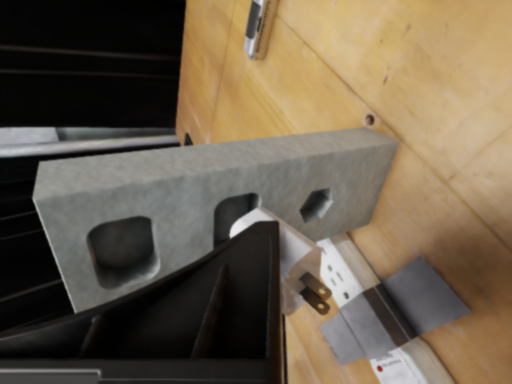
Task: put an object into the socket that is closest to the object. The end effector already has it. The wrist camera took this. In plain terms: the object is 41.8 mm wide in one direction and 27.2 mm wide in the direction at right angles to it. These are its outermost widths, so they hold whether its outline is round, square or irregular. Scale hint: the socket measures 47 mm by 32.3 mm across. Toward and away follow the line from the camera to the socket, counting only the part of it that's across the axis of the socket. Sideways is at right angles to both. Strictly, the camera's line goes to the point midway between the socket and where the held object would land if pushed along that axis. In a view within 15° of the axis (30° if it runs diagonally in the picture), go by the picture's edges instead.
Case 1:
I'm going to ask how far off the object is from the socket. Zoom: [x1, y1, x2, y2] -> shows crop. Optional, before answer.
[150, 164, 370, 384]
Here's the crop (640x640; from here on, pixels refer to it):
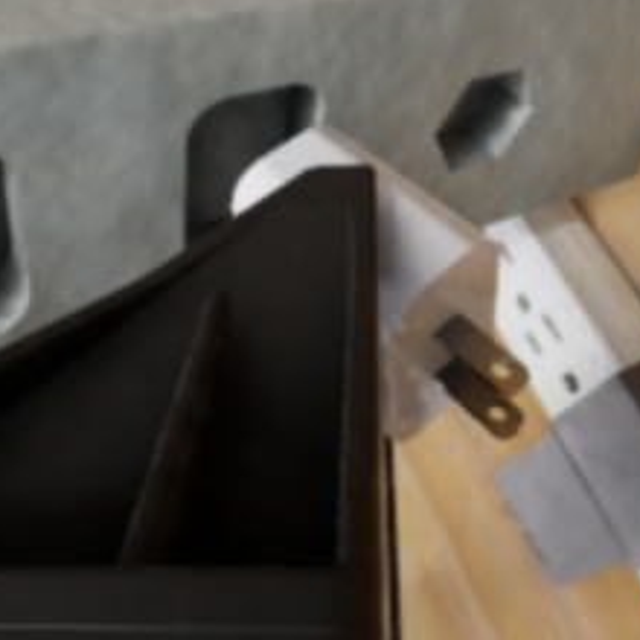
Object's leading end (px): (294, 218)
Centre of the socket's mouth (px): (254, 181)
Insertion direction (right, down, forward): [-0.48, -0.49, 0.73]
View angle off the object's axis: 55°
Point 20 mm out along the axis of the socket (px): (296, 238)
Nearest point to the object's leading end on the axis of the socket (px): (287, 226)
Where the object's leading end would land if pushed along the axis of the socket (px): (260, 173)
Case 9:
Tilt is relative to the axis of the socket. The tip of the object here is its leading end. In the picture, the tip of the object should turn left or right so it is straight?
right
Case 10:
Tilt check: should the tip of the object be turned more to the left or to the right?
right
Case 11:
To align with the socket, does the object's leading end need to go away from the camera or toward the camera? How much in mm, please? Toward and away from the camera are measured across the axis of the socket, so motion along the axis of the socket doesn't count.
0.7 mm away
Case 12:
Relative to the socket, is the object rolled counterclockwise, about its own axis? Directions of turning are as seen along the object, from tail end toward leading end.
Yes
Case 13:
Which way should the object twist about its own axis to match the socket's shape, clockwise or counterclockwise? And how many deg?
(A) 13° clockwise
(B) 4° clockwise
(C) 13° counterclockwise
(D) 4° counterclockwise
A
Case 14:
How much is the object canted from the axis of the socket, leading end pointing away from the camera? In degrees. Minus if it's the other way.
-5
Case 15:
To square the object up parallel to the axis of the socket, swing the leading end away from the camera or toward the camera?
Away
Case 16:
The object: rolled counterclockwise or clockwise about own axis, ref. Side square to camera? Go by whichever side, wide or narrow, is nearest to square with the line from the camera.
Clockwise
